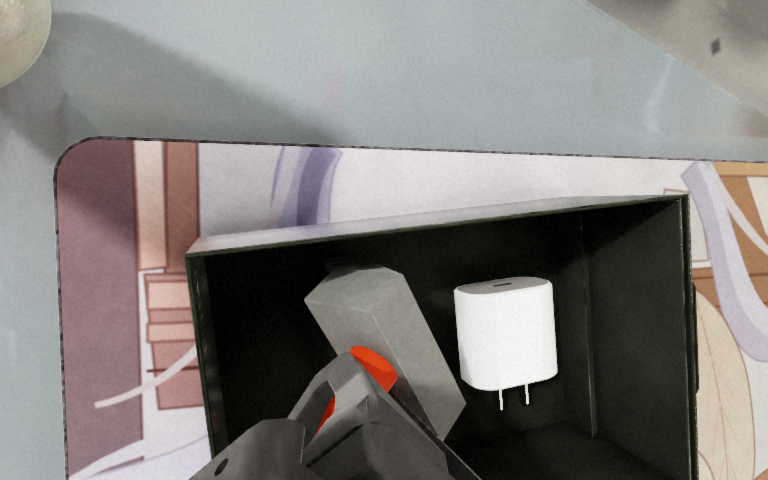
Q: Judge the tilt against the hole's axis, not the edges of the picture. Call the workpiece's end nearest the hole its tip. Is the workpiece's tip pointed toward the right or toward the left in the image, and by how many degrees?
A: Toward the left, 4°
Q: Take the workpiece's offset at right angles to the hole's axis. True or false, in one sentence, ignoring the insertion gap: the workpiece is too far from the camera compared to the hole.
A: False, it is not too far from the camera.
